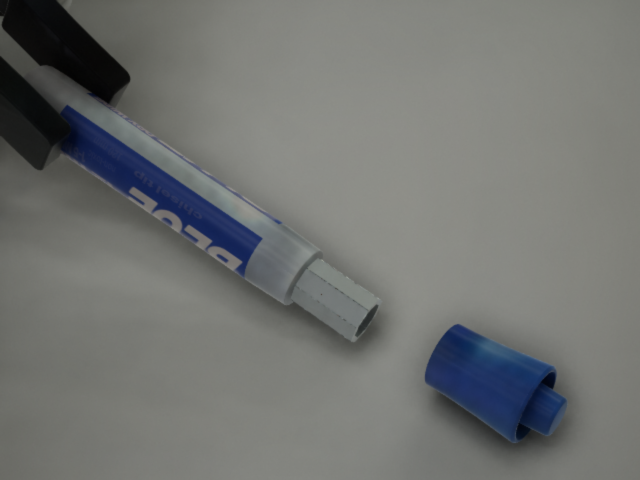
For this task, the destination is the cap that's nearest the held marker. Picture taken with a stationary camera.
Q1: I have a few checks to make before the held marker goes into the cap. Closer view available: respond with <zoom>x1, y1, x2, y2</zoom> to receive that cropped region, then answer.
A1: <zoom>180, 140, 520, 480</zoom>
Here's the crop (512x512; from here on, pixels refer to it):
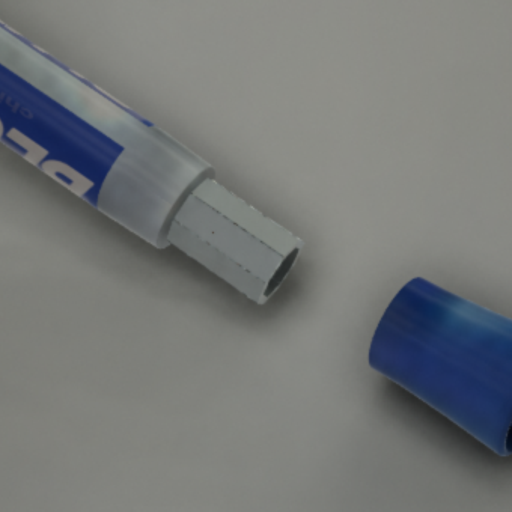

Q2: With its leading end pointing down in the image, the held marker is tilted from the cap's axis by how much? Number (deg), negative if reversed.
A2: 5

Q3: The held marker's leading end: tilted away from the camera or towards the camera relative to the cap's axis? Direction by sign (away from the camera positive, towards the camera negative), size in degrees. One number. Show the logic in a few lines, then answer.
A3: Leading end at (281, 272)
50 mm back along its center line: (39, 106)
If it were straight, that would be at (53, 143)
The difference has a component of 37.3 px towards the camera
At about 3.3 px/mm, that's 37.3 / 3.3 = 11.3 mm
Its back end leans asin(11.3 / 50) = 13° that way, so its leading end points away from the camera
So: 13

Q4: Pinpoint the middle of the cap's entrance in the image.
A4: (397, 323)

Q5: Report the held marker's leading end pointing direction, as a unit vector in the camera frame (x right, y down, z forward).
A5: [0.80, 0.54, -0.26]

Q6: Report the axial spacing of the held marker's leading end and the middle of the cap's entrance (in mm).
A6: 21.0

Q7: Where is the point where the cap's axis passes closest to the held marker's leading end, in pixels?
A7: (286, 261)

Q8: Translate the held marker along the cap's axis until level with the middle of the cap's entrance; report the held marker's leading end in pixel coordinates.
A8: (392, 335)

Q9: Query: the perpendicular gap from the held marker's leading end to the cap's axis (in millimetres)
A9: 2.0
